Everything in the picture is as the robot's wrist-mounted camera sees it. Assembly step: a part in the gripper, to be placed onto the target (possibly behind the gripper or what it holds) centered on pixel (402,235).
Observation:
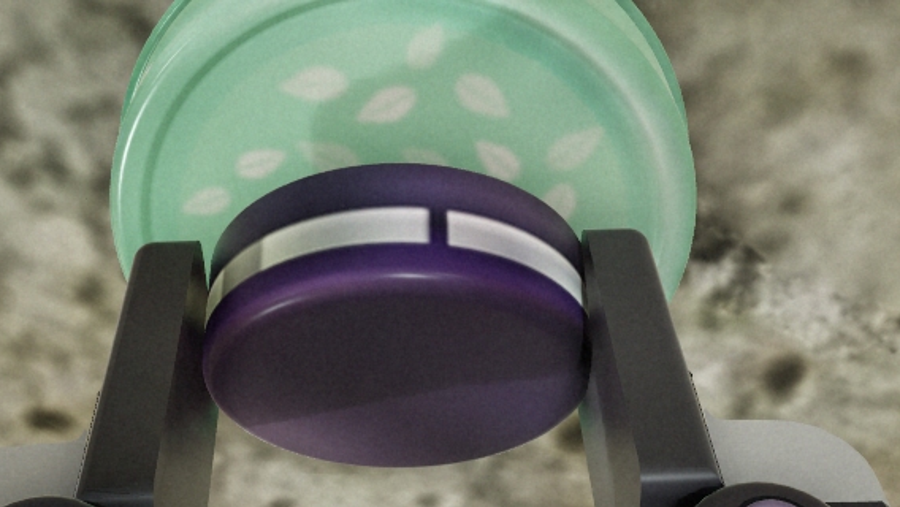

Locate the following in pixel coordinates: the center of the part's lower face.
(398, 277)
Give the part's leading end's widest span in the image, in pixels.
373
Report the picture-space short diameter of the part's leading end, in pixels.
208
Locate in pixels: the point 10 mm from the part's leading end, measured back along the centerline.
(398, 358)
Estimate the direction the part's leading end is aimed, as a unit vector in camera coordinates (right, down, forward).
[-0.01, -0.84, 0.55]
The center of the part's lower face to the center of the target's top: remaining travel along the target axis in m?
0.0126 m
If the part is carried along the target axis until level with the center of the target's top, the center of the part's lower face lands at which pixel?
(399, 214)
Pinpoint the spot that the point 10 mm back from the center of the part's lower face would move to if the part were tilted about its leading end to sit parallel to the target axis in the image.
(397, 334)
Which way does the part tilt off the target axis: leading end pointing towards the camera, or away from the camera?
towards
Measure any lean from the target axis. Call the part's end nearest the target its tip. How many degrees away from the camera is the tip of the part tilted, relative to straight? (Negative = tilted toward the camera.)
-22°
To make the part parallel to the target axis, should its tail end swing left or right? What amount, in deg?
1° left
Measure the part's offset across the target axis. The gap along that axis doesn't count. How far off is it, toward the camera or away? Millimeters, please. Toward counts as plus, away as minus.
+2.9 mm
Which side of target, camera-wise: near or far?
Near.
